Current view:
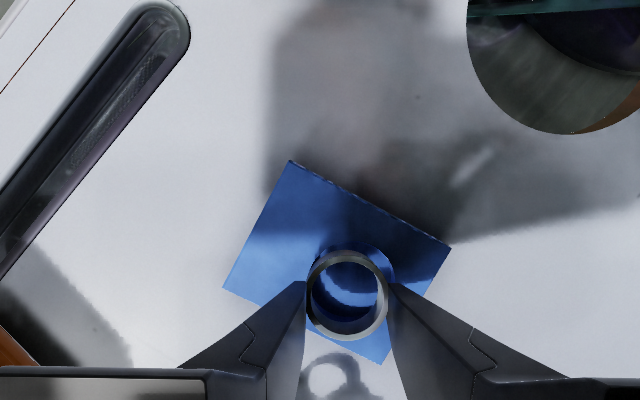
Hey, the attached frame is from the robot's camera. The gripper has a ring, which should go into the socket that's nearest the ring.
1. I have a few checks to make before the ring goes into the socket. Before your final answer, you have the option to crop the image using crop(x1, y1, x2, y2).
crop(250, 170, 460, 380)
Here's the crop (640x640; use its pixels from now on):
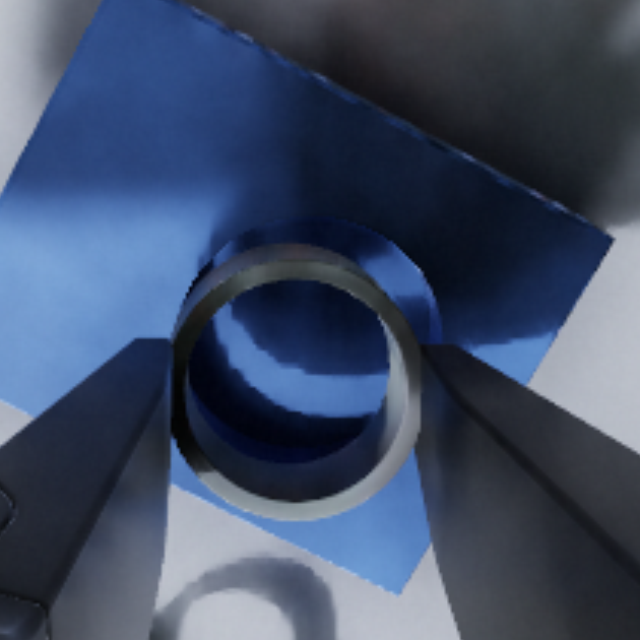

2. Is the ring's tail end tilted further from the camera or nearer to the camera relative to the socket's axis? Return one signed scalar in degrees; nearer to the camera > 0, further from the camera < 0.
8
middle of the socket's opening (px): (308, 346)
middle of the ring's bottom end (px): (288, 362)
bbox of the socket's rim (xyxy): [174, 215, 442, 473]
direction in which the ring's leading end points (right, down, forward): [0.00, -0.01, 1.00]
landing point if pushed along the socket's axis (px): (285, 351)
